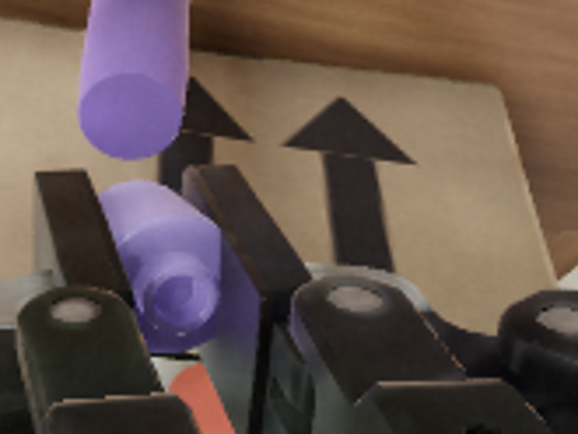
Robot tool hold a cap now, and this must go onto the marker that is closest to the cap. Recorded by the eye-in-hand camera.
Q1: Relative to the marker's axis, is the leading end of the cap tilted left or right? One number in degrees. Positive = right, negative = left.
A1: -13
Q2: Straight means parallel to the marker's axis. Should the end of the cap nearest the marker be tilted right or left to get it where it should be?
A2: right
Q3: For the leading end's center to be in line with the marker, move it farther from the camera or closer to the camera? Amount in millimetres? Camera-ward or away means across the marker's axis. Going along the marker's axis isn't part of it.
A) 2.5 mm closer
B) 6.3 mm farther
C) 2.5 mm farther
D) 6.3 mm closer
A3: A
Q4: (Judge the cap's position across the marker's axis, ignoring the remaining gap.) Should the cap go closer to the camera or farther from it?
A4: Closer
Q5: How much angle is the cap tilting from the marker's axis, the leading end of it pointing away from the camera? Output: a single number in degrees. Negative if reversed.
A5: +19
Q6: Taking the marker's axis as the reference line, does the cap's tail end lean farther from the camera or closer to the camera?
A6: closer
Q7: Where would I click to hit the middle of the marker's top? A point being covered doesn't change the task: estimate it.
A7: (129, 117)
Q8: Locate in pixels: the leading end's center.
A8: (134, 234)
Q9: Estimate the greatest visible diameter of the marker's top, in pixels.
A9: 104
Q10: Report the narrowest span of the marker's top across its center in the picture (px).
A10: 89
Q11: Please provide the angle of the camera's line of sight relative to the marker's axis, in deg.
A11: 31
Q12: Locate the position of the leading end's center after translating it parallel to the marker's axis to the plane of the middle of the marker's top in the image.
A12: (146, 133)
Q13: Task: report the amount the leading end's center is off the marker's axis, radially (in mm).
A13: 3.9
